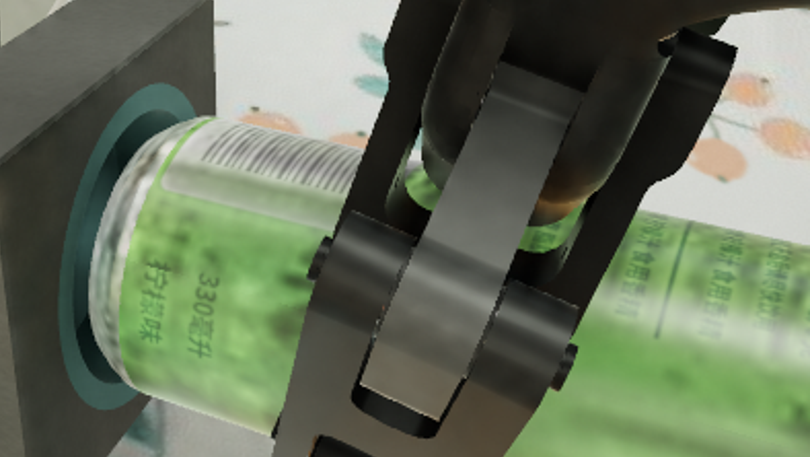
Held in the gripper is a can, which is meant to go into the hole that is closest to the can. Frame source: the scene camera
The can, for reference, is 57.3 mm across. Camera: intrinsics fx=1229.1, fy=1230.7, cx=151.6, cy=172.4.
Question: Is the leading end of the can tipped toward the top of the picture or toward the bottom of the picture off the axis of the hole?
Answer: Up
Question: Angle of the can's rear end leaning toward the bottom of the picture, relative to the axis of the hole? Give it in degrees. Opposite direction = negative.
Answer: 3
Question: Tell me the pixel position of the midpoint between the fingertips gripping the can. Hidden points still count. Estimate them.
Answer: (417, 354)
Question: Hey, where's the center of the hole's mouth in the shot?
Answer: (141, 246)
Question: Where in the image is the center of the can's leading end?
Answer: (149, 245)
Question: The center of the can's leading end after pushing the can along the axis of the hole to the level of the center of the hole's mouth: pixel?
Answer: (129, 241)
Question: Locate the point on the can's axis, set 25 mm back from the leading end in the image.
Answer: (261, 276)
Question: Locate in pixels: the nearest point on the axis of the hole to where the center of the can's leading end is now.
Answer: (160, 250)
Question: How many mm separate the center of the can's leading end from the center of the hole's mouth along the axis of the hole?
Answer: 4.6 mm
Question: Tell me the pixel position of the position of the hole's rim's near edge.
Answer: (79, 234)
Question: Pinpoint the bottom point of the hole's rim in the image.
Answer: (113, 384)
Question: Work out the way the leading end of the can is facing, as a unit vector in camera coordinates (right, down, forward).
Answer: [-0.87, -0.21, 0.43]
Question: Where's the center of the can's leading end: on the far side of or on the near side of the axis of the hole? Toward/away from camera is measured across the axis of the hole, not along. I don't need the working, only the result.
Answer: Near side
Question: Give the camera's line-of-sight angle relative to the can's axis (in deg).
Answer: 65
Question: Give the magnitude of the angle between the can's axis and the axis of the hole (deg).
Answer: 4
